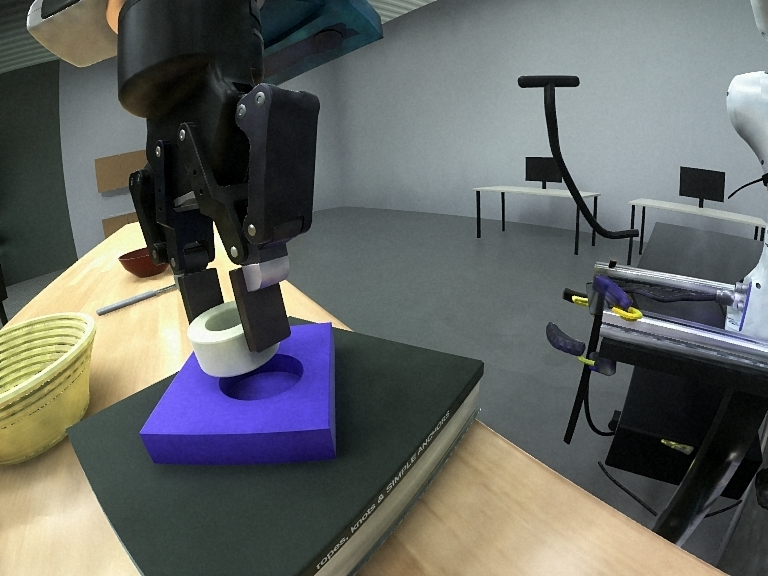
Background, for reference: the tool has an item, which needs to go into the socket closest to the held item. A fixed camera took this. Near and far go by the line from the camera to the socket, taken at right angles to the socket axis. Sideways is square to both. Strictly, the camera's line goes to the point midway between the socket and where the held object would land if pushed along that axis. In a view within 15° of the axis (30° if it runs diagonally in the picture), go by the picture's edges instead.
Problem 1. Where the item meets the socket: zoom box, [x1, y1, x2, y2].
[140, 230, 350, 440]
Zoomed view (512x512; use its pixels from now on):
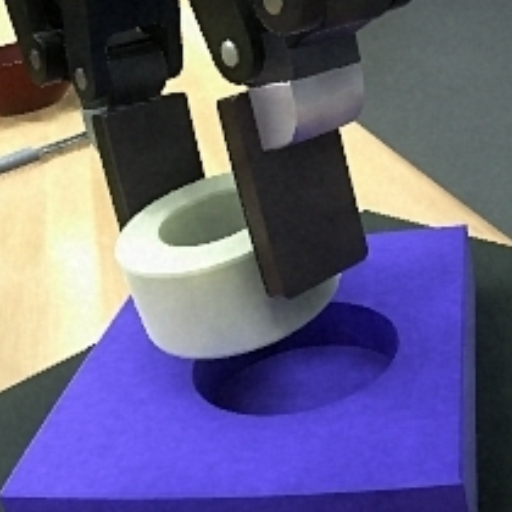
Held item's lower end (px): [243, 298]
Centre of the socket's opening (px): [294, 353]
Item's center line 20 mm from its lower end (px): [213, 214]
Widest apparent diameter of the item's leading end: 203 px
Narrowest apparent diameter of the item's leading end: 99 px
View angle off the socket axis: 61°
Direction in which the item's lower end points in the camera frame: [0.13, 0.91, 0.40]
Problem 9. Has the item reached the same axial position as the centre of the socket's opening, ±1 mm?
No
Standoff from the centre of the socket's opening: 13.8 mm
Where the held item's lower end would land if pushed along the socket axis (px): [257, 354]
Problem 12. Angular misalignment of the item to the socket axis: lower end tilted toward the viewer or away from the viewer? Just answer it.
Away
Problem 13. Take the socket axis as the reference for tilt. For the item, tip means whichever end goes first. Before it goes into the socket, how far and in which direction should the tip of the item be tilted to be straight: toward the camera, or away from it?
3° toward the camera
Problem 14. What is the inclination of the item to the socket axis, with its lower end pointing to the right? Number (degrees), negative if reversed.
6
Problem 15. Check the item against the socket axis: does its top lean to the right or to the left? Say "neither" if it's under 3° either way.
Left
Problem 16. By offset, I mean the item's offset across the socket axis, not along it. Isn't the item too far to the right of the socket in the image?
No
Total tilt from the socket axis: 6°
